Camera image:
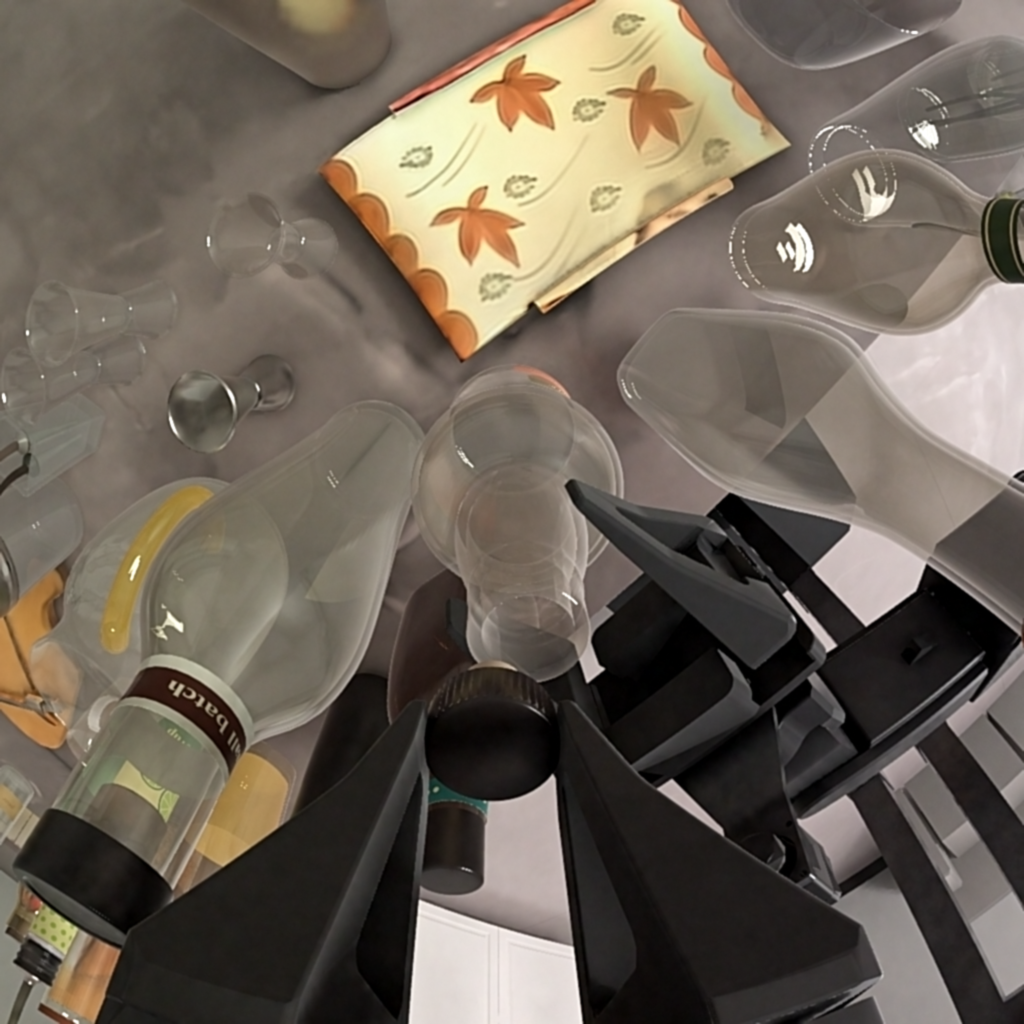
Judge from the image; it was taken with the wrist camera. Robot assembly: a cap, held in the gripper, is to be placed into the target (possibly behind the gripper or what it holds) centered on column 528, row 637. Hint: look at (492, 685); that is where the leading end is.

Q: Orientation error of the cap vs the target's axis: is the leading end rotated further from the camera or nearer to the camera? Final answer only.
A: further
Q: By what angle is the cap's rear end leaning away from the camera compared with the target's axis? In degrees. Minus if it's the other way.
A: -11
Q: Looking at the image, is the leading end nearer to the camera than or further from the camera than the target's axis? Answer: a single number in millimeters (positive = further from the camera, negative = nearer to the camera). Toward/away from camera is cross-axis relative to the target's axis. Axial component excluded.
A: +11.1
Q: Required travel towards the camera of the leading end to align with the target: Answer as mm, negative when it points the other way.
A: +11.1
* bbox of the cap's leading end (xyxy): [460, 658, 523, 711]
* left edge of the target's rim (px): (480, 638)
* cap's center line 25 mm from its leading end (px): (492, 747)
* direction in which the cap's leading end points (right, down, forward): [-0.03, -0.20, 0.98]
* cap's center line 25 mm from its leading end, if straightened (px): (490, 763)
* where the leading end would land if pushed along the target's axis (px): (492, 673)
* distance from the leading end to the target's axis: 14.4 mm
